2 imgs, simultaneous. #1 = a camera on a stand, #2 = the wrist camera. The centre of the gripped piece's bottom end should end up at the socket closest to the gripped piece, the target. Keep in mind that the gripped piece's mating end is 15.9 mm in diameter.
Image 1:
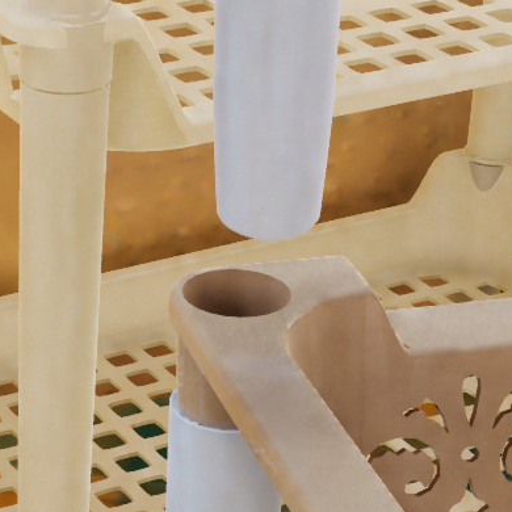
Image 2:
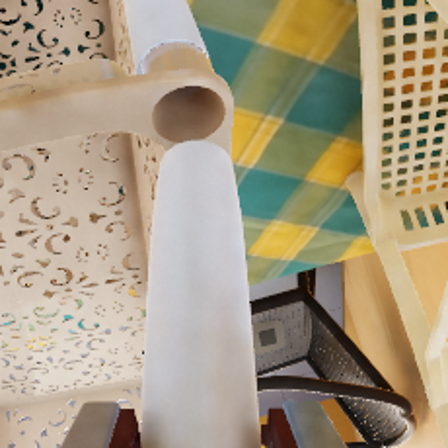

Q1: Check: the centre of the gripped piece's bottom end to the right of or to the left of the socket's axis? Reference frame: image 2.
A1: left

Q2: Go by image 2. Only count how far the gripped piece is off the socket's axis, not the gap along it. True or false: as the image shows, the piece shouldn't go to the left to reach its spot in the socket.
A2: True

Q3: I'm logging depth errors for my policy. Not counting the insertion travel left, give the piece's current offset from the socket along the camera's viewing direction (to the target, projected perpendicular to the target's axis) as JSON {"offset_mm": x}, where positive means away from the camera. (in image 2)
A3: {"offset_mm": 3.7}

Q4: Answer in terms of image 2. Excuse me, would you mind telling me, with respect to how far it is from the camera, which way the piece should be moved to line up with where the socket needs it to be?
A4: Nearer the camera

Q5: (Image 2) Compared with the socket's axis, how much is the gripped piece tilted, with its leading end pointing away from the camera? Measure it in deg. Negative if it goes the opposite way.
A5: 6

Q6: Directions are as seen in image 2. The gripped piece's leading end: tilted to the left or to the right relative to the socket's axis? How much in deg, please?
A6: right, 8 deg

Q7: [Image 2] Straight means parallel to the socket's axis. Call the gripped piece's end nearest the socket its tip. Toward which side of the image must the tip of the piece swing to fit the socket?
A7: Left
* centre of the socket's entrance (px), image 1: (236, 293)
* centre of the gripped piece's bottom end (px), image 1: (268, 211)
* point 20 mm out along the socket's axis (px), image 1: (244, 169)
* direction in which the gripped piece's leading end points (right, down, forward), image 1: [0.03, 0.80, 0.60]
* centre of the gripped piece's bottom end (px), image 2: (196, 167)
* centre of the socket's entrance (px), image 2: (188, 115)
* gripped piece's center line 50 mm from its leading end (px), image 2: (199, 381)
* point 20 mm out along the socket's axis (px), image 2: (204, 176)
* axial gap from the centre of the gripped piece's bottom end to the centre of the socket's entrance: 13.2 mm
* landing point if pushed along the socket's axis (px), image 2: (186, 128)
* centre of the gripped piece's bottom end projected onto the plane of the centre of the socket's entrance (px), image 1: (262, 292)
